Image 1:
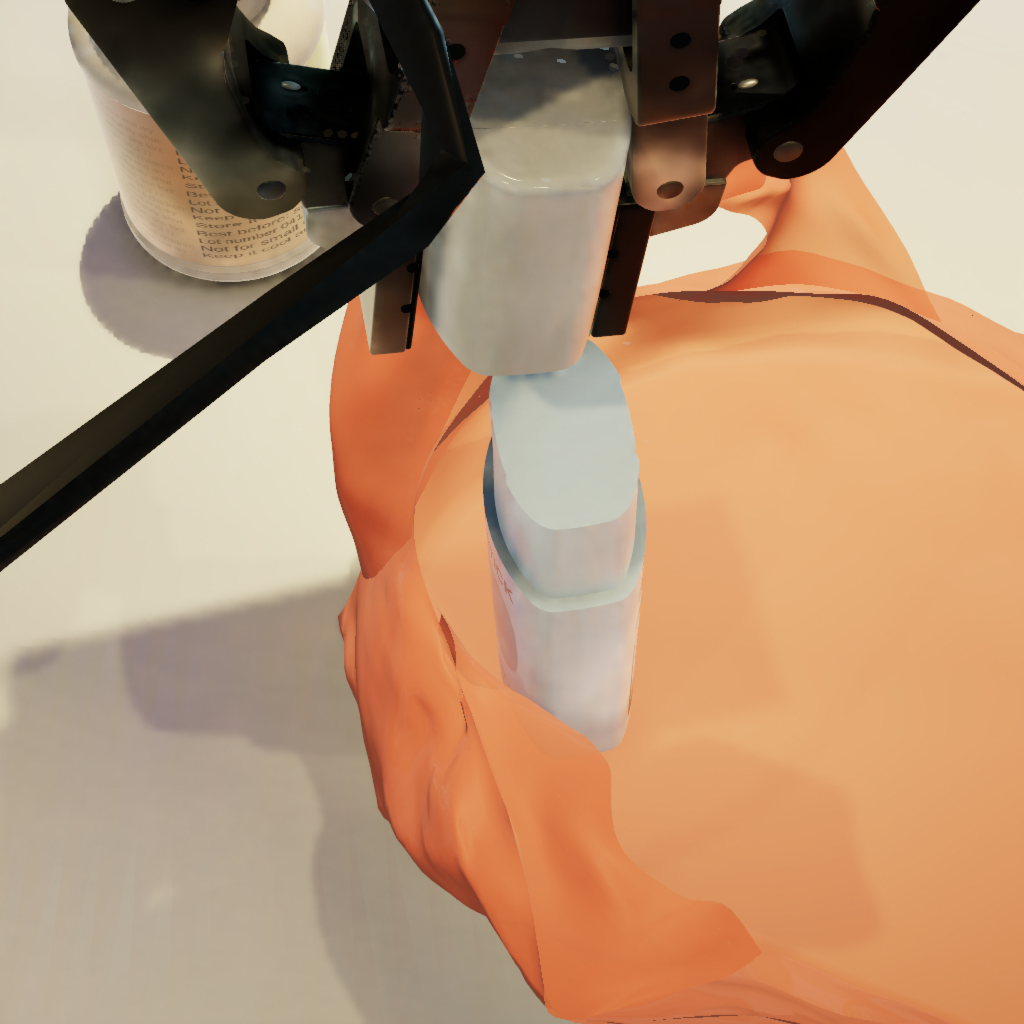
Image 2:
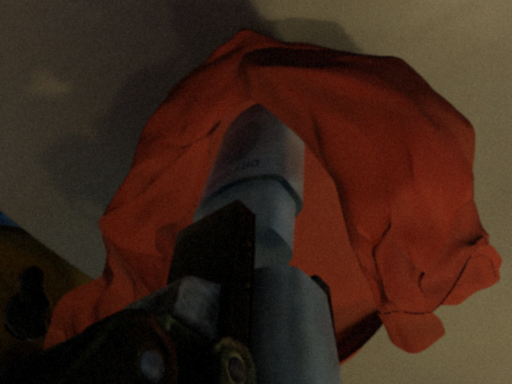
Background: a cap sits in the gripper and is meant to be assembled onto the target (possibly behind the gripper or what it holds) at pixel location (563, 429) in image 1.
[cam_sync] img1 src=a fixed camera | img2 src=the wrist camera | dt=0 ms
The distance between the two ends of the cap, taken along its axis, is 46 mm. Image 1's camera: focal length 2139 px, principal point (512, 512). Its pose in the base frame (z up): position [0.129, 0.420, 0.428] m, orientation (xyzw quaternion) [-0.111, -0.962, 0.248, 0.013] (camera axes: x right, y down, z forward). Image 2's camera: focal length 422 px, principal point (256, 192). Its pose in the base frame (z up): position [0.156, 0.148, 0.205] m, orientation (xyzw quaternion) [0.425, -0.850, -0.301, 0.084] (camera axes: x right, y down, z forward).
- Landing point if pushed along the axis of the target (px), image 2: (254, 232)
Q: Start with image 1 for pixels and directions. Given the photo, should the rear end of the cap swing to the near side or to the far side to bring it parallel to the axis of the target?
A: Near side
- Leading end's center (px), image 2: (240, 313)
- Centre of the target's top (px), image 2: (235, 261)
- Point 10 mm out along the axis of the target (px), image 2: (231, 283)
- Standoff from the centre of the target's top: 32.4 mm
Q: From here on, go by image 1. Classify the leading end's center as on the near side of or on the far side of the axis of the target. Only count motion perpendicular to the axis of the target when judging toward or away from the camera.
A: Far side
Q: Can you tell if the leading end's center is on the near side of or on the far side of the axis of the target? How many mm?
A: Far side, 12.4 mm
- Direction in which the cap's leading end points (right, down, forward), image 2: [-0.02, -0.64, 0.76]
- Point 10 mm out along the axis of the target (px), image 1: (562, 399)
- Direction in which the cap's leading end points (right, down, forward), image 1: [-0.10, 0.55, 0.83]
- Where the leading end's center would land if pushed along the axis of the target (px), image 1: (508, 372)
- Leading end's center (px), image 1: (502, 267)
